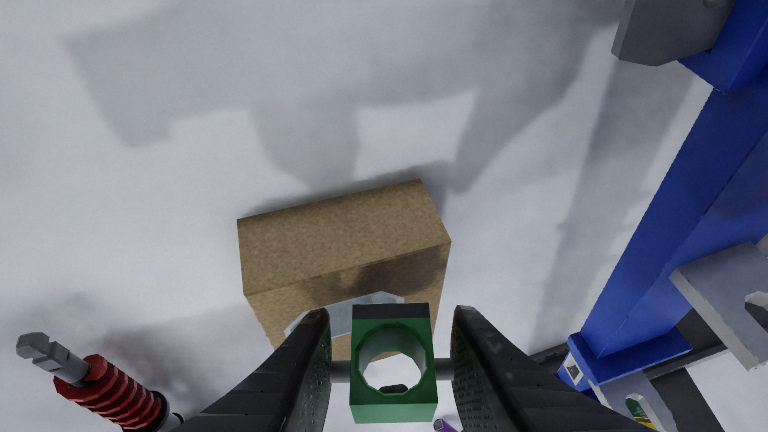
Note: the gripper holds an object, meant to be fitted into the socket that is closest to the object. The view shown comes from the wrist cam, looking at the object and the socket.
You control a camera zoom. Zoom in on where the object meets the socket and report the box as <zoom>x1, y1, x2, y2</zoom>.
<zoom>220, 112, 540, 432</zoom>
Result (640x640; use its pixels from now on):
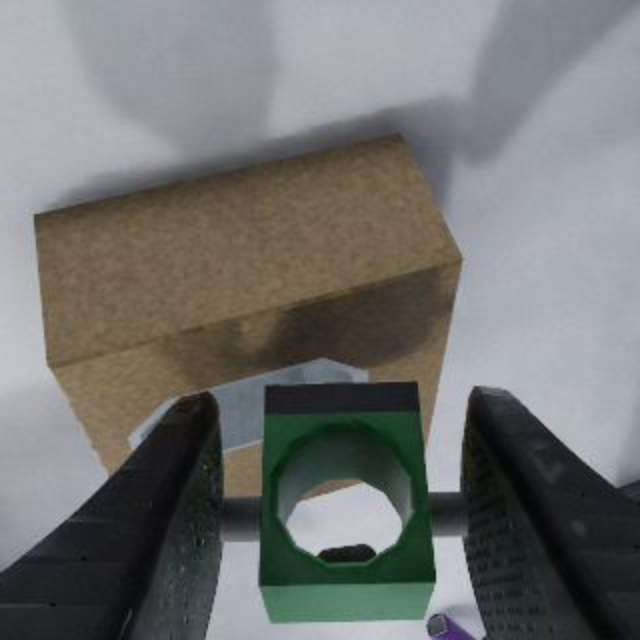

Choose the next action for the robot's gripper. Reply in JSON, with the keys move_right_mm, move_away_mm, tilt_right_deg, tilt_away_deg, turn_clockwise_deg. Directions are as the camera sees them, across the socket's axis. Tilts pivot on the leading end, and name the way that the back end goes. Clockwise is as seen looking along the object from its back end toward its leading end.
{"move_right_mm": -13.7, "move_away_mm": 12.0, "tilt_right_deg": 16, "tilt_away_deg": 0, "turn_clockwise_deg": 0}

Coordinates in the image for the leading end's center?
(341, 411)

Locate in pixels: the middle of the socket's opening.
(252, 413)

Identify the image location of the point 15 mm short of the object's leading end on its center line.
(344, 510)

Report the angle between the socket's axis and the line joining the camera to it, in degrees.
64

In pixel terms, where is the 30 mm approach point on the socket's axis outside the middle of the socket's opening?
(299, 593)

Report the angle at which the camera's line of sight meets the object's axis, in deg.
65

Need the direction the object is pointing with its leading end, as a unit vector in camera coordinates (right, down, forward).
[-0.02, -0.78, 0.62]

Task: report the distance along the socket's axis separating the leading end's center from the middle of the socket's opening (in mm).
10.0

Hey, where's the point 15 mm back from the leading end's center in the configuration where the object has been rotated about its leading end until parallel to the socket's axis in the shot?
(372, 505)

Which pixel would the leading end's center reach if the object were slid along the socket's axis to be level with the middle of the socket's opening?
(322, 355)
